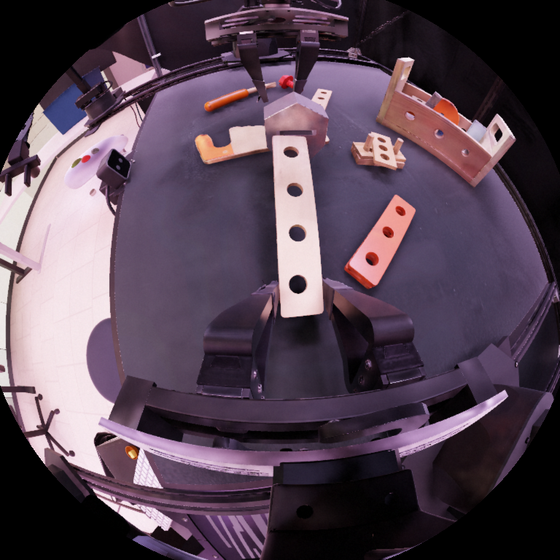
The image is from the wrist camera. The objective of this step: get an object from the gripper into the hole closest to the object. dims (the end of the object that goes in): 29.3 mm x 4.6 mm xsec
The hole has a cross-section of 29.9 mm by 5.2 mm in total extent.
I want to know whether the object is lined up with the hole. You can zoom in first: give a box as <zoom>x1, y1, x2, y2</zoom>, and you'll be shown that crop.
<zoom>200, 120, 340, 260</zoom>
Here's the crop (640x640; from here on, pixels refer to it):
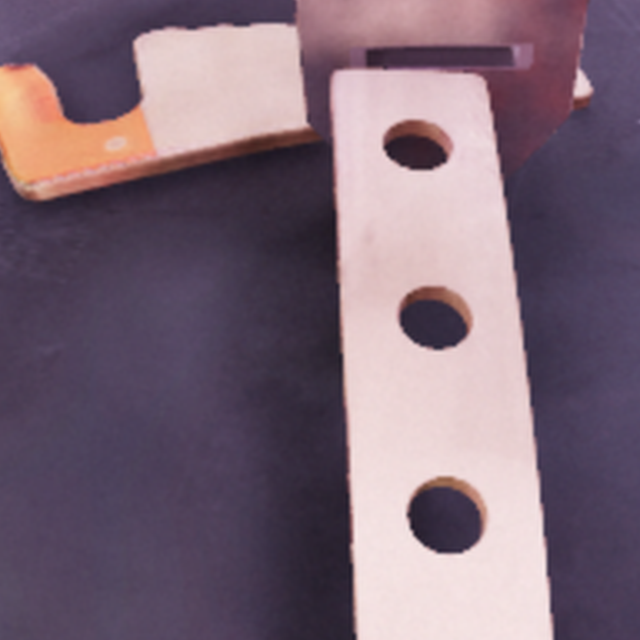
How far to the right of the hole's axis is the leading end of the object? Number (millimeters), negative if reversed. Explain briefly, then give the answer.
Leading end at (407, 77), hole at (442, 56)
Gap along the axis ≈ 6.0 mm
Pushed straight in, it lands at (404, 61)
Its miss has a component of 37.8 px to the left
Scale that way ≈ 5.13 px/mm
Offset = 37.8 / 5.13 = 7.4 mm
So: -7.4
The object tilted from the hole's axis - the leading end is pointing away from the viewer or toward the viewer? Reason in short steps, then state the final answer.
Leading end at (407, 77)
50 mm back along its center line: (428, 284)
If it were straight, that would be at (434, 246)
The difference has a component of 41.7 px away from the viewer
At about 4.17 px/mm, that's 41.7 / 4.17 = 10.0 mm
Its rear end leans asin(10.0 / 50) = 12° that way, so its leading end points toward the viewer
So: toward
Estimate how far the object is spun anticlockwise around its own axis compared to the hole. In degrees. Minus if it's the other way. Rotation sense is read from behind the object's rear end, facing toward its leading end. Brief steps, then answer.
Across its leading end, its midline runs from (332, 76) to (480, 80)
Matched to the hole, that would run from (332, 80) to (481, 76)
So it's rolled about 5° clockwise
So: -5
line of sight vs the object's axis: 46°
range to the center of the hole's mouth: 19.9 cm
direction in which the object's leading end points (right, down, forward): [-0.05, -1.00, 0.08]
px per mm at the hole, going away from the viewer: 4.0
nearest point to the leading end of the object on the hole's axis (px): (445, 72)
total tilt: 12°
